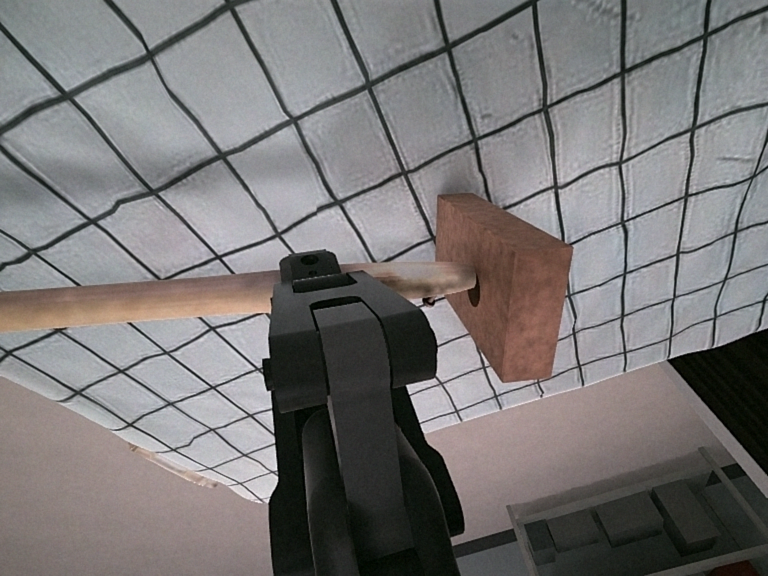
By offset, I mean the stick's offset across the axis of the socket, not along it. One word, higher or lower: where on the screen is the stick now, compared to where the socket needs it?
higher
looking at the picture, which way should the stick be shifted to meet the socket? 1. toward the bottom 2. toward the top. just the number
1
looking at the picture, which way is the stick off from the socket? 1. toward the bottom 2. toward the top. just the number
2
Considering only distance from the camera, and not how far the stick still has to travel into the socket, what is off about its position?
It is too close to the camera
